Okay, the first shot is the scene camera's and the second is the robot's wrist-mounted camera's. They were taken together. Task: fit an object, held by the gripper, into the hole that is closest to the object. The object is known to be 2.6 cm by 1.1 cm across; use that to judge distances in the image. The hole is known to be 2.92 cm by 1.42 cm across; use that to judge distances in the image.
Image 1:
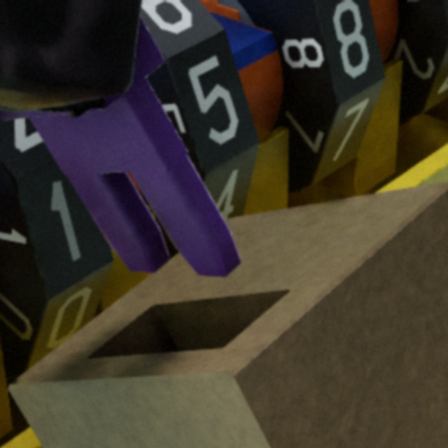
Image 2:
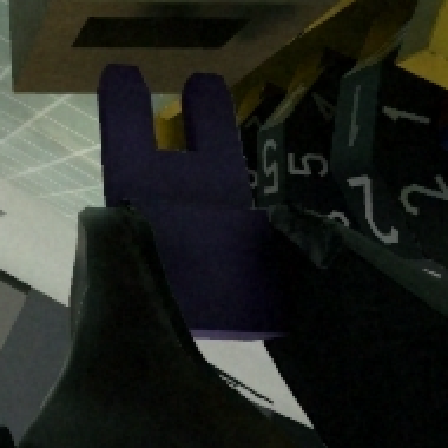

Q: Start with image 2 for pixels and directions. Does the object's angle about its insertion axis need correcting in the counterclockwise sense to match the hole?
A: Yes.

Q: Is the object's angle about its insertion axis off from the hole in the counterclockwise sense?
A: No.

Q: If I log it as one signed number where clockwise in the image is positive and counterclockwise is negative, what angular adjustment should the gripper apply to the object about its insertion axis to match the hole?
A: -8°

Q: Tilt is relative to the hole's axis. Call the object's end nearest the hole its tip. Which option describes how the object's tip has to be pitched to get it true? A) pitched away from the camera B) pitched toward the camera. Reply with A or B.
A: B

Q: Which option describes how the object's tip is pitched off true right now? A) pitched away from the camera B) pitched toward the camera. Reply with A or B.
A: A

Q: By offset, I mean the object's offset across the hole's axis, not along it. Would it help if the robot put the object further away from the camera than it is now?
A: No

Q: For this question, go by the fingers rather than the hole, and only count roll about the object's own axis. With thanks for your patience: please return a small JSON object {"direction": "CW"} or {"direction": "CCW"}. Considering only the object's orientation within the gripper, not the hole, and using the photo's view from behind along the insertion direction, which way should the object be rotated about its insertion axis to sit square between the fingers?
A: {"direction": "CCW"}
